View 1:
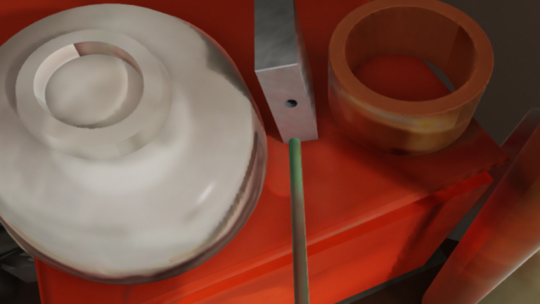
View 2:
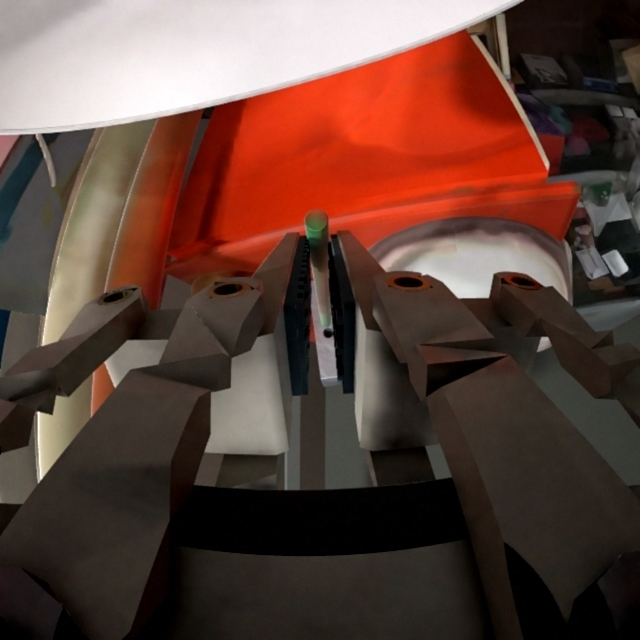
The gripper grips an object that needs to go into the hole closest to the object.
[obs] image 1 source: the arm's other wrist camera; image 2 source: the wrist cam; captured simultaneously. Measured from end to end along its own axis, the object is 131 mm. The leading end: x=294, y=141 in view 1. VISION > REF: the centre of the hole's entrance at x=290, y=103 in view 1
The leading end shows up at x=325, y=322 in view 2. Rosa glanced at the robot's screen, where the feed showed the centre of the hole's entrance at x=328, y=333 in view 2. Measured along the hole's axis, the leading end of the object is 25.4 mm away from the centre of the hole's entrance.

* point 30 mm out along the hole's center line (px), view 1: x=293, y=147
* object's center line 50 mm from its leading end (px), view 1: x=298, y=223
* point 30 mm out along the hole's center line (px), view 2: x=327, y=320
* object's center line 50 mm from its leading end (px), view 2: x=323, y=301
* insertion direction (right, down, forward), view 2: [0.05, 0.30, 0.95]
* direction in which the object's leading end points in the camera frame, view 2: [0.04, 0.22, 0.97]
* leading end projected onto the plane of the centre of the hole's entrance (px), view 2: x=326, y=332
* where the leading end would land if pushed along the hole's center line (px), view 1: x=292, y=103
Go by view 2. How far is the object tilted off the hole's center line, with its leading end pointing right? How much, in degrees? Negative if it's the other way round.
0
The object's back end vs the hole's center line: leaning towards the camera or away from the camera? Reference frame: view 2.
towards
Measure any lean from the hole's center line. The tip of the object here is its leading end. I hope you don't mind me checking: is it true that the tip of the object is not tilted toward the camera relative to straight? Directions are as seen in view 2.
Yes
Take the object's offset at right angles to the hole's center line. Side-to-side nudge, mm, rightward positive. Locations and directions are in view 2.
1 mm
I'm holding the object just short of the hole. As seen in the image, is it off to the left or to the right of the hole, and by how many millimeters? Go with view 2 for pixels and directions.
To the left, 1 mm
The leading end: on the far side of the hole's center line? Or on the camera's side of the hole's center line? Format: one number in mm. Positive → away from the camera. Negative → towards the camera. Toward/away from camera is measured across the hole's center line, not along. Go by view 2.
0
